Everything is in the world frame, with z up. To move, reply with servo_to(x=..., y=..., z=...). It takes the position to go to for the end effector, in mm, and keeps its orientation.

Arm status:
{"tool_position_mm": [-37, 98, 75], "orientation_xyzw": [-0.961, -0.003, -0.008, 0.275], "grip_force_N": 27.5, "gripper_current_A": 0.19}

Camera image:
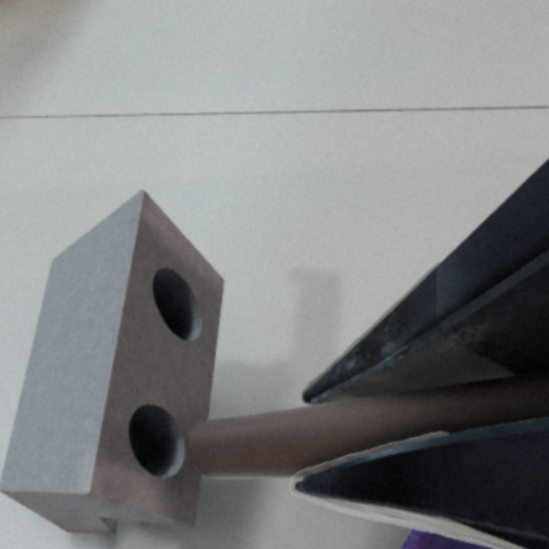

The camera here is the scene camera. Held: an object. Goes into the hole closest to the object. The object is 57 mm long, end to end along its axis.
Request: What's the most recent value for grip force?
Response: 27.5 N
